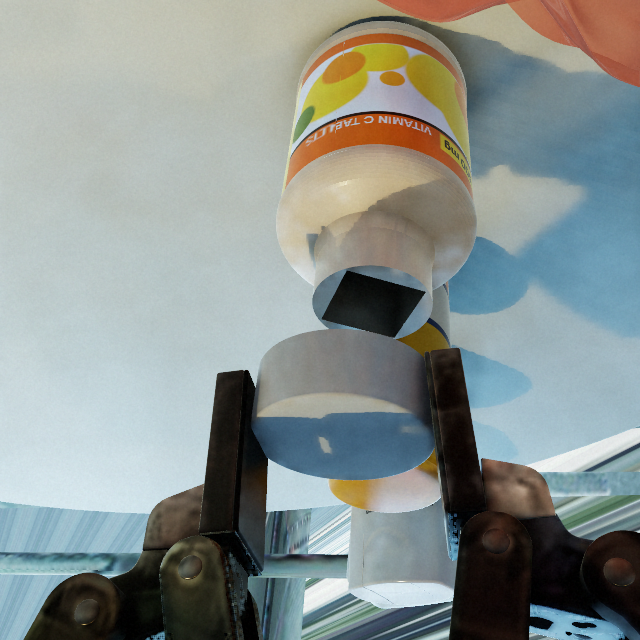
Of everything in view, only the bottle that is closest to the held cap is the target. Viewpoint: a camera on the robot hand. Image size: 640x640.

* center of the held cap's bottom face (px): [345, 380]
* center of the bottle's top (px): [371, 306]
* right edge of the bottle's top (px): [432, 309]
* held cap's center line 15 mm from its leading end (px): [341, 440]
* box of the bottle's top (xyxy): [312, 265, 432, 341]
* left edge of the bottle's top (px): [311, 302]
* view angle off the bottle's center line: 51°
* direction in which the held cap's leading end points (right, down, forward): [0.07, -0.80, 0.59]
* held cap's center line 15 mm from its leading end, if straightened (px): [341, 439]
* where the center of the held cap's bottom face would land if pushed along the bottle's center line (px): [352, 283]
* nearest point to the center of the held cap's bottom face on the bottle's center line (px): [367, 401]

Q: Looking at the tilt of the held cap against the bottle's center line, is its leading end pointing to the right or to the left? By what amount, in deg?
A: 0°

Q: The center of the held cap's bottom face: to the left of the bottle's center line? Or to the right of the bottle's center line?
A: left

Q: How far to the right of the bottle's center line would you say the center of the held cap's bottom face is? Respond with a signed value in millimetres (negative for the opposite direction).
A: -5.3

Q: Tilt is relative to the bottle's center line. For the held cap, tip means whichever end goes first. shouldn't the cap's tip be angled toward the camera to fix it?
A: no

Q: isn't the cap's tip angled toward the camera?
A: yes

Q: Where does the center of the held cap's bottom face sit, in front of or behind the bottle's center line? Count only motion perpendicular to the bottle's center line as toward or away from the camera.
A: in front

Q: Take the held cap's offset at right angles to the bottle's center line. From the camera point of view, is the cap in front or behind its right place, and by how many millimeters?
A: In front, 8.3 mm
